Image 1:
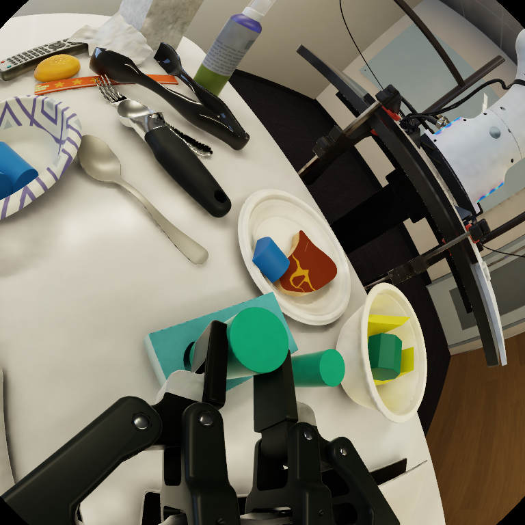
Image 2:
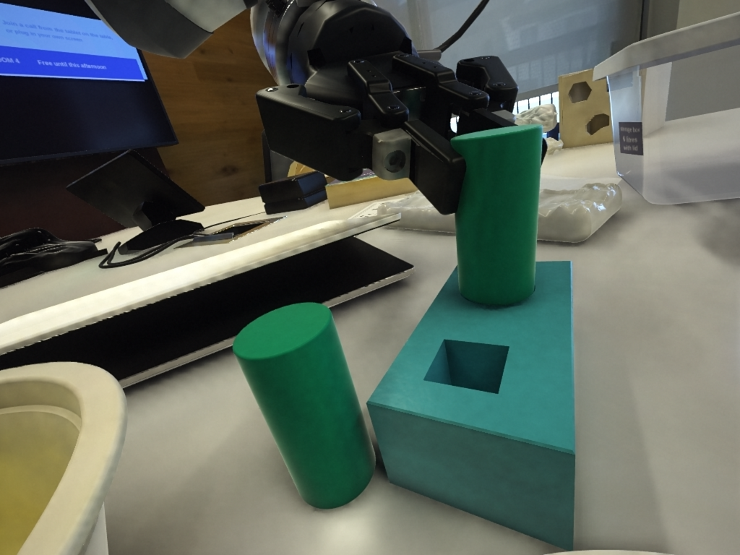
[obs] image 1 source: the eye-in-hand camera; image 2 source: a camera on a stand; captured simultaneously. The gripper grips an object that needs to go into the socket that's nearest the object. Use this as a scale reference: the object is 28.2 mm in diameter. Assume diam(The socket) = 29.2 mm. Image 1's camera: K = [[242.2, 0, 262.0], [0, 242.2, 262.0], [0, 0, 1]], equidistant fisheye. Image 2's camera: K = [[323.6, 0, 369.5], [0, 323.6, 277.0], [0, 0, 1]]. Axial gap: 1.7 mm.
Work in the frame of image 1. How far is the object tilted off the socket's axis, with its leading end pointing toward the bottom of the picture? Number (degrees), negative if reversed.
4.1
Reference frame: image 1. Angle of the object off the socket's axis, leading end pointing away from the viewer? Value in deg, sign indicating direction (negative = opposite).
0.3
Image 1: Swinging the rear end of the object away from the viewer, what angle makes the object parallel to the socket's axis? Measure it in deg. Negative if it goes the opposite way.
0.3
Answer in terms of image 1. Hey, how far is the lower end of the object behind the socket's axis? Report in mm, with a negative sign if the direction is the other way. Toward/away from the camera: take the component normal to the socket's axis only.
3.0
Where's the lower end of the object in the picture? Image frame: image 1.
(211, 358)
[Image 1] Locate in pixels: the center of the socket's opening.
(206, 360)
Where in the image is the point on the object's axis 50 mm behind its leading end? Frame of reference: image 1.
(251, 343)
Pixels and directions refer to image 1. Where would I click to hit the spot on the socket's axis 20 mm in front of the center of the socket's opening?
(219, 359)
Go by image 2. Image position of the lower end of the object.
(495, 287)
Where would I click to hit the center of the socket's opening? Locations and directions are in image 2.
(495, 287)
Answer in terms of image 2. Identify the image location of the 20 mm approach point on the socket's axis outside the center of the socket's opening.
(492, 242)
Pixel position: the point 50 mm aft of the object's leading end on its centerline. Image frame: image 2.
(494, 158)
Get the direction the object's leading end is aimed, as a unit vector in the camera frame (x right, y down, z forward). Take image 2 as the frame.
[0.16, 0.89, 0.42]
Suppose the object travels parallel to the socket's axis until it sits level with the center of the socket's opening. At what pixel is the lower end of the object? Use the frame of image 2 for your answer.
(495, 291)
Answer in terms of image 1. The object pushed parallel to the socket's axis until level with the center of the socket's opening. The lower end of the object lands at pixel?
(210, 358)
